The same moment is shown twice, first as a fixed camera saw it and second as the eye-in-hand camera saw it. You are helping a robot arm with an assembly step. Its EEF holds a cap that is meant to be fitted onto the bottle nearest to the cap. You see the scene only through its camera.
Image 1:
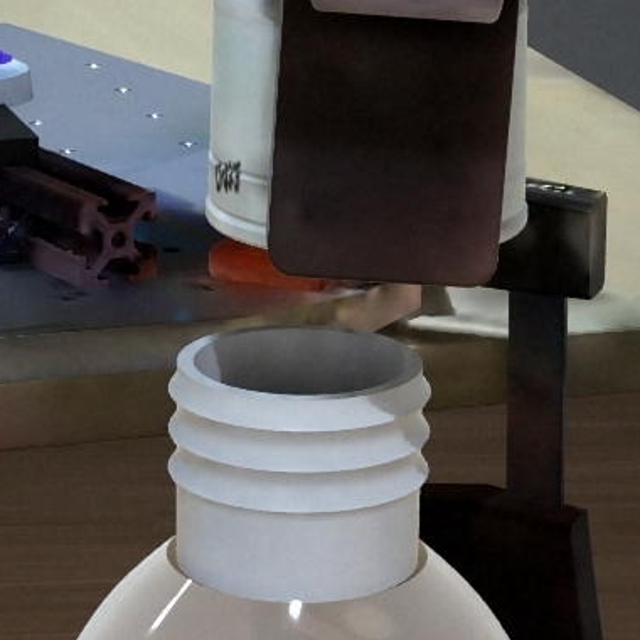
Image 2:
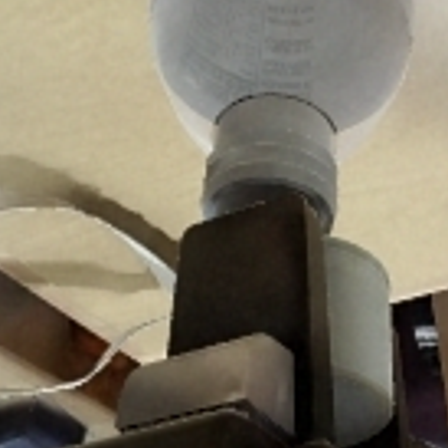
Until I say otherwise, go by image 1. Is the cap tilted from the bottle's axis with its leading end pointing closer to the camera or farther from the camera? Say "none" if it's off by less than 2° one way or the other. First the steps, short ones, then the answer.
Leading end at [366, 217]
10 mm back along its center line: [368, 120]
If it were straight, that would be at [368, 120]
The difference has a component of 0.2 px farther from the camera
At about 2.43 px/mm, that's 0.2 / 2.43 = 0.1 mm
Its tail end leans asin(0.1 / 10) = 1° that way, so its leading end points closer to the camera
Answer: none
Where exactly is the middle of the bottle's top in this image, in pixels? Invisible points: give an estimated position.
[300, 361]
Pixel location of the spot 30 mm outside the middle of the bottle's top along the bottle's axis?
[304, 73]
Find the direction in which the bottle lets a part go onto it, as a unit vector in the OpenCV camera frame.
[-0.01, 0.96, 0.28]
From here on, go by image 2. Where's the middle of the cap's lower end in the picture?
[298, 285]
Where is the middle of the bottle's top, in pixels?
[268, 219]
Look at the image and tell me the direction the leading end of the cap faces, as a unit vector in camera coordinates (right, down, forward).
[0.00, -0.73, 0.68]
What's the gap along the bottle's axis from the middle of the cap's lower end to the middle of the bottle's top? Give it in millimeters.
15.5 mm
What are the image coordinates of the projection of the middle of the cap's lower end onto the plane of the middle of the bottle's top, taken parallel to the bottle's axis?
[301, 215]
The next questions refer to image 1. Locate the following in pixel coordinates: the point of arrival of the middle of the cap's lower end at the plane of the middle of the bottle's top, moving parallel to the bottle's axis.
[362, 364]
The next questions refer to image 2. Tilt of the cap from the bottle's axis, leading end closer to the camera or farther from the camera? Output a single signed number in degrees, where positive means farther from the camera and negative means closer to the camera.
0
